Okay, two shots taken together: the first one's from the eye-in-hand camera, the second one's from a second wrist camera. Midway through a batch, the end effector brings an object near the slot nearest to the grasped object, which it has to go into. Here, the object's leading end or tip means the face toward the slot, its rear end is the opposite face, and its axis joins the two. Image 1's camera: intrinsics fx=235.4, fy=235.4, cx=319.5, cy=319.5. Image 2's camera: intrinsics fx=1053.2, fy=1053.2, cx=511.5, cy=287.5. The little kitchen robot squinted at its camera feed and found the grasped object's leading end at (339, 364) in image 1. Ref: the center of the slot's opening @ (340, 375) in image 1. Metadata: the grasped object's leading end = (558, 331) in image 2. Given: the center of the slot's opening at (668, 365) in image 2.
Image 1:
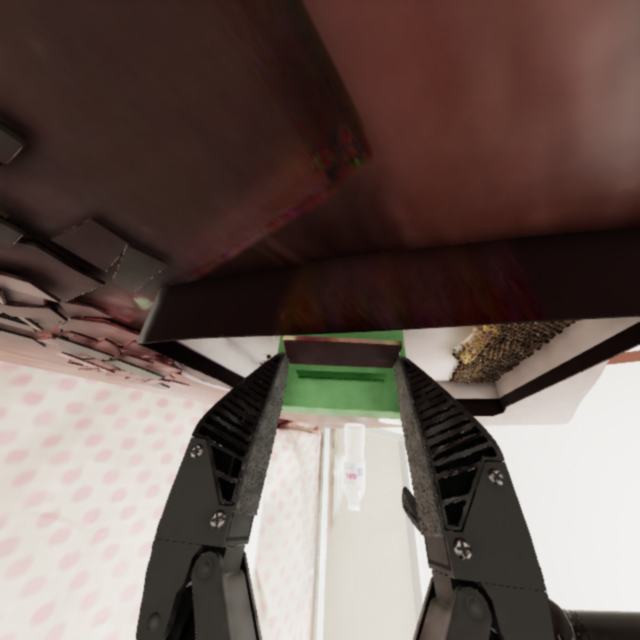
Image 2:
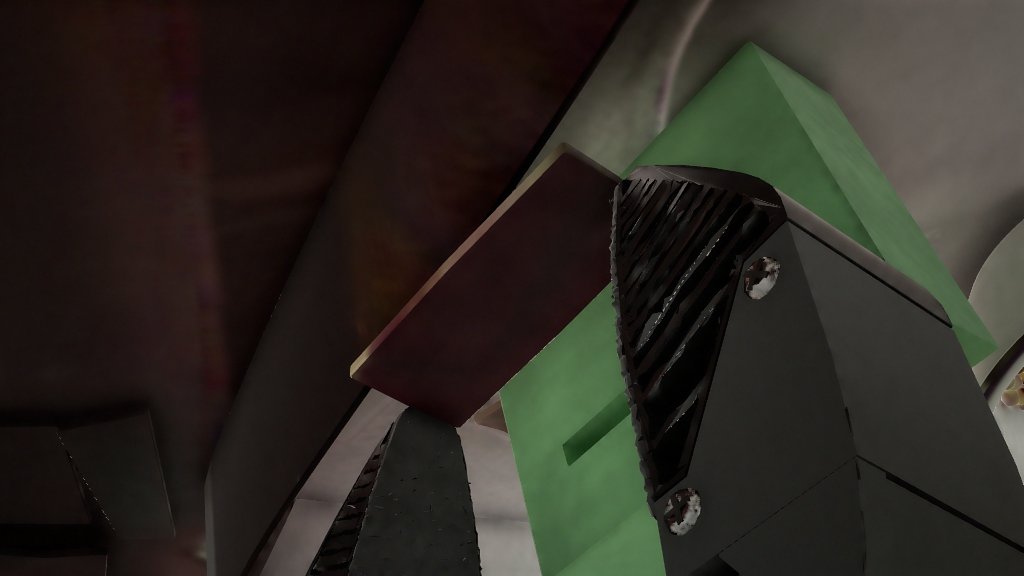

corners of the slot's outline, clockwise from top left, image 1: (295, 370), (387, 373), (387, 381), (294, 377)
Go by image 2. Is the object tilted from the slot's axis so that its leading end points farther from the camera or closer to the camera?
closer
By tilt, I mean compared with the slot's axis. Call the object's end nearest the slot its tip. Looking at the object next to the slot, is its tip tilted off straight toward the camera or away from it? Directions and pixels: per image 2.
Its tip is tilted off toward the camera.
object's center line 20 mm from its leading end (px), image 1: (340, 344)
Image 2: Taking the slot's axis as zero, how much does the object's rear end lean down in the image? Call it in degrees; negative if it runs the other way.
-7
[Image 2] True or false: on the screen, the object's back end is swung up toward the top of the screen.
True
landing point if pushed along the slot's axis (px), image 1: (340, 379)
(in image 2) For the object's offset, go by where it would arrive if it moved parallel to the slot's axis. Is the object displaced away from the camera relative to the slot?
No
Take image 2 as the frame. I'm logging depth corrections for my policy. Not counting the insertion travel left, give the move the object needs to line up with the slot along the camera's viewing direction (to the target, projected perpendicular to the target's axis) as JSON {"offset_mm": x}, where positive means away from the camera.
{"offset_mm": 1.8}
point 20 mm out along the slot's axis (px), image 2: (590, 335)
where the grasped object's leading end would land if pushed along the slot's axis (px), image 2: (672, 374)
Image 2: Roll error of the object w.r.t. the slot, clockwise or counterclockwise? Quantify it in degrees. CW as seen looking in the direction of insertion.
clockwise, 1°
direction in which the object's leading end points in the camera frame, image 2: [0.79, 0.44, 0.43]
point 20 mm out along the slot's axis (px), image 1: (340, 365)
